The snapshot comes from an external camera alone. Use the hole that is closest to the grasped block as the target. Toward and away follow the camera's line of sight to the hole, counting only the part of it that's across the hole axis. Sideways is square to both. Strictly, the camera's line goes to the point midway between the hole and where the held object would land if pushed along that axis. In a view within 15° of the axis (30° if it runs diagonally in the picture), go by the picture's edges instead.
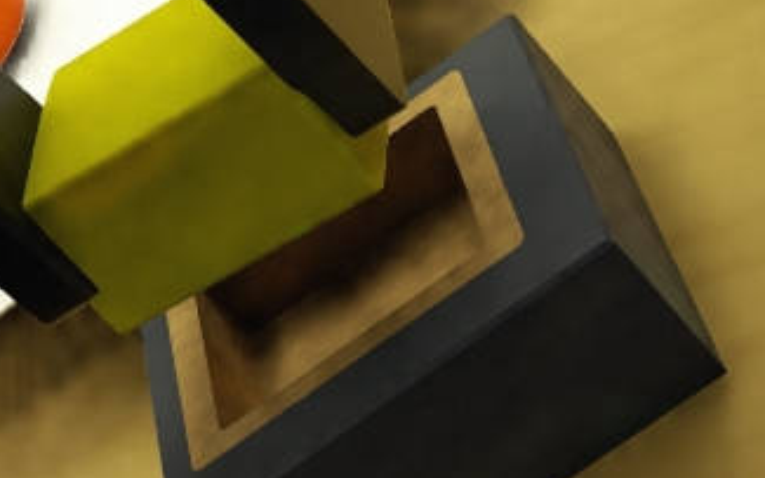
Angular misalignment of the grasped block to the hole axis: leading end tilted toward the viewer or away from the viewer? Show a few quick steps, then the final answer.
If it were straight, the grasped block would be seen about 61° from end-on
It's seen about 66° from end-on
Its upper end leans 66 - 61 = 5° away from the viewer, so its leading end points toward the viewer
=> toward
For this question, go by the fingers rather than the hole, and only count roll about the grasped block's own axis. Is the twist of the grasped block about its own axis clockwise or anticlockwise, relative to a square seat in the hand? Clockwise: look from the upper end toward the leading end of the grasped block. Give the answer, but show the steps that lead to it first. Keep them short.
Across its leading end, its midline runs from x=139, y=260 to x=394, y=114
Square in the fingers, that would run from x=137, y=267 to x=394, y=107
So it's rolled about 5° clockwise
=> clockwise
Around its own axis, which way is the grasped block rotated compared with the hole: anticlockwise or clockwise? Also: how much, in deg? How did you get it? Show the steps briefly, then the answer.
Across its leading end, its midline runs from x=139, y=260 to x=394, y=114
Matched to the hole, that would run from x=137, y=277 to x=393, y=97
So it's rolled about 12° clockwise
=> 12 deg clockwise
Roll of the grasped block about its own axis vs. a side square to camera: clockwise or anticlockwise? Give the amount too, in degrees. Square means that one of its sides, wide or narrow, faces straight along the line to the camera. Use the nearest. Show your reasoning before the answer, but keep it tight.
Across its leading end, its midline runs from x=139, y=260 to x=394, y=114
Square to the camera, that would run from x=142, y=295 to x=384, y=83
So it's rolled about 26° clockwise
=> 26 deg clockwise
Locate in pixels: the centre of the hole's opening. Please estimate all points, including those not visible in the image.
x=330, y=262
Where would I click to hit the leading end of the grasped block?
x=263, y=188
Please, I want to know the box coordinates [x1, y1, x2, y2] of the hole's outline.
[191, 102, 487, 433]
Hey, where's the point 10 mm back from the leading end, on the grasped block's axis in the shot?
x=201, y=117
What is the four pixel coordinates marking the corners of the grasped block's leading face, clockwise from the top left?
x=156, y=186, x=400, y=43, x=386, y=191, x=120, y=340
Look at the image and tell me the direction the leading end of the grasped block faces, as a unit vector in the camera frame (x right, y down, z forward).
[0.58, 0.70, 0.43]
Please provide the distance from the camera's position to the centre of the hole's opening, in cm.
25.2 cm
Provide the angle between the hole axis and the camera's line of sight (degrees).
58
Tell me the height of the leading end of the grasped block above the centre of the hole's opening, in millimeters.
11.2
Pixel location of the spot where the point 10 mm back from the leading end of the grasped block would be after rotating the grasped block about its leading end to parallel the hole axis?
x=200, y=123
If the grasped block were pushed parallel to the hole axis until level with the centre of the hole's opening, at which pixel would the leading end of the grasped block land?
x=331, y=258
